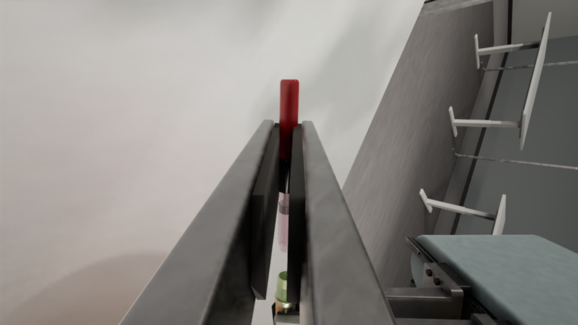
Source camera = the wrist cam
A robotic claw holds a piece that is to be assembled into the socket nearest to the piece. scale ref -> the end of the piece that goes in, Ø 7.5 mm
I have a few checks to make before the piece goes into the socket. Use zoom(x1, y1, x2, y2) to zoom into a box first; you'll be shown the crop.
zoom(200, 150, 370, 320)
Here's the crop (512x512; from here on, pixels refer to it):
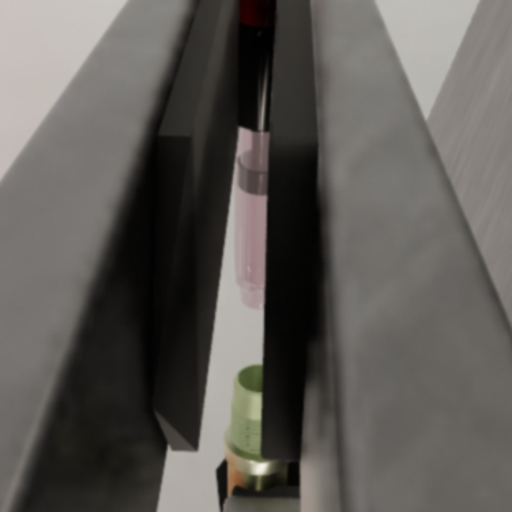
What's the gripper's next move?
Swing the piece's back end 13 degrees farther from the camera, pivoting on its leading end. Move the piece 1 mm right and 6 mm farther from the camera. Then guide it straight in.
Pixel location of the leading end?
(258, 296)
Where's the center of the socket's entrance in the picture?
(260, 378)
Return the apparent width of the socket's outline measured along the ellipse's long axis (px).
45
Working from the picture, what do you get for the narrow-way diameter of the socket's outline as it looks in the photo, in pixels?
28
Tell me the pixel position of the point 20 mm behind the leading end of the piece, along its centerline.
(261, 179)
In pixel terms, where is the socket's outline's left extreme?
(237, 377)
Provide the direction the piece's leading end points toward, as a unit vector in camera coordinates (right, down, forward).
[-0.02, 0.93, 0.38]
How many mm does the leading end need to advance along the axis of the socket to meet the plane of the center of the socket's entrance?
17 mm
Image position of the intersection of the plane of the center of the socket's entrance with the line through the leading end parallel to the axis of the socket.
(255, 402)
